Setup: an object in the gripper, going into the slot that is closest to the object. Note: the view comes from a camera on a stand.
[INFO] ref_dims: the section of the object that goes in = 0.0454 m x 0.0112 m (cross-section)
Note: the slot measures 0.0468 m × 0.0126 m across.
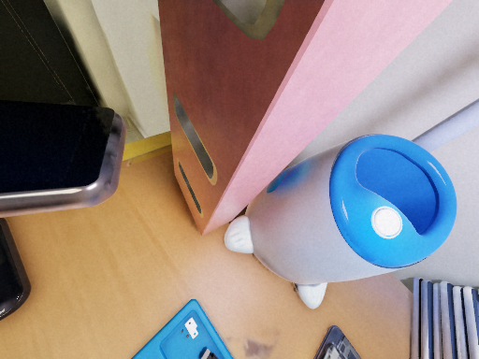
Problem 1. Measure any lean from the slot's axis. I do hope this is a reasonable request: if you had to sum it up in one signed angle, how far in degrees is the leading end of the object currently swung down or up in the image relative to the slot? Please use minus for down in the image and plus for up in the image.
-10°

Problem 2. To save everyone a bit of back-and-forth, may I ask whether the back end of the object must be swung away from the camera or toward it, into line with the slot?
Toward

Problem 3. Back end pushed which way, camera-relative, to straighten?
Toward the camera.
